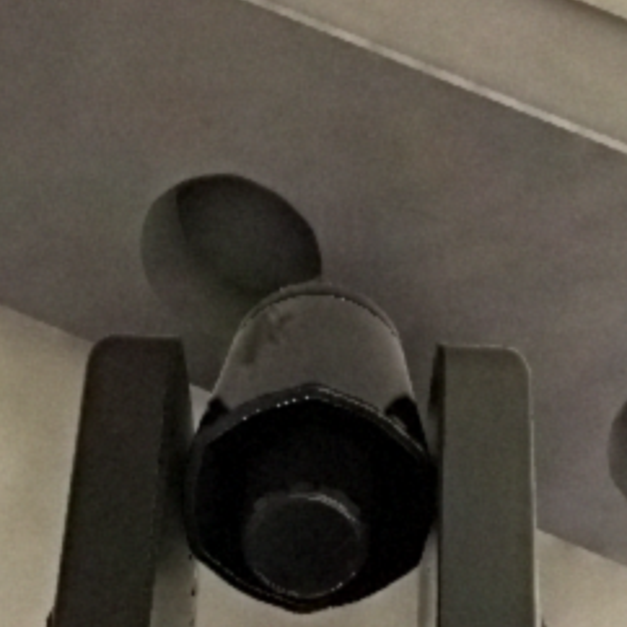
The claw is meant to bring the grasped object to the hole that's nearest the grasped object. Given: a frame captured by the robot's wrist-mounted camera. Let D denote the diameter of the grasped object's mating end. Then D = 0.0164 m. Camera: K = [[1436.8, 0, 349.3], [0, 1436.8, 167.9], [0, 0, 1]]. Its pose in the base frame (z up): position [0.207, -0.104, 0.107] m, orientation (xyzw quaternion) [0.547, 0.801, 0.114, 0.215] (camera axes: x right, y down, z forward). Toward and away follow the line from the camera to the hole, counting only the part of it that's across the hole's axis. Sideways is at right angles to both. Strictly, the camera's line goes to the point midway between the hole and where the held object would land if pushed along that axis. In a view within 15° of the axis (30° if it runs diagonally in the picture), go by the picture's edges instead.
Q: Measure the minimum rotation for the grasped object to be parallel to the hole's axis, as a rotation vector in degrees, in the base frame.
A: [10, 10, 0]

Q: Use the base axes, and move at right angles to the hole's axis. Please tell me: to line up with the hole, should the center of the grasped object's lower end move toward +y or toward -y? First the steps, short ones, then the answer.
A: Move to the right ≈ -11.1 mm, along [0.12, 0.99, 0.00]
Move away from the viewer ≈ 2.6 mm, along [0.99, -0.12, 0.00]
y: -11.1 × 0.99 + 2.6 × -0.12 = -11.3 mm
Final answer: -y

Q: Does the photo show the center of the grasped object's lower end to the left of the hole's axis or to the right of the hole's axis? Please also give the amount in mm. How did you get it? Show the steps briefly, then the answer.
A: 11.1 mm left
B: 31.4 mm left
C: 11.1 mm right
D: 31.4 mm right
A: Leading end at (317, 359), hole at (230, 260)
Gap along the axis ≈ 11.2 mm
Pushed straight in, it lands at (346, 295)
Its miss has a component of 118.6 px to the right
Scale that way ≈ 10.67 px/mm
Offset = 118.6 / 10.67 = 11.1 mm
Final answer: C

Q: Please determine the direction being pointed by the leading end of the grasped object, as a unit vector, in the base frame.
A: [0.16, -0.17, -0.97]

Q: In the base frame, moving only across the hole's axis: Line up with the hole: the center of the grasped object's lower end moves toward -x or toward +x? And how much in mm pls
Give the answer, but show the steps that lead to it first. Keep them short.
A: Move to the right ≈ -11.1 mm, along [0.12, 0.99, 0.00]
Move away from the viewer ≈ 2.6 mm, along [0.99, -0.12, 0.00]
x: -11.1 × 0.12 + 2.6 × 0.99 = 1.2 mm
Final answer: 1.2 mm +x

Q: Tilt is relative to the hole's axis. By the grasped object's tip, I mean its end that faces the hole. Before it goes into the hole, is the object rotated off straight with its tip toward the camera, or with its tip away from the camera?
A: It's rotated with its tip away from the camera.

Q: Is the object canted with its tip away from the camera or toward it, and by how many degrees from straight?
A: Tip away from the camera, 11°

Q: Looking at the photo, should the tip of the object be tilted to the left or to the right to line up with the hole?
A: To the right.

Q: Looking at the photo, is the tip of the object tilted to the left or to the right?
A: To the left.
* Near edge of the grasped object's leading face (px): (354, 287)
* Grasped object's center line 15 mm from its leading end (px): (311, 449)
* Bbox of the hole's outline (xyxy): [140, 174, 322, 342]
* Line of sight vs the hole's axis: 34°
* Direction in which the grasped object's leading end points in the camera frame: [0.01, -0.33, 0.94]
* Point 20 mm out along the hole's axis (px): (158, 376)
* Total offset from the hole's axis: 11.4 mm
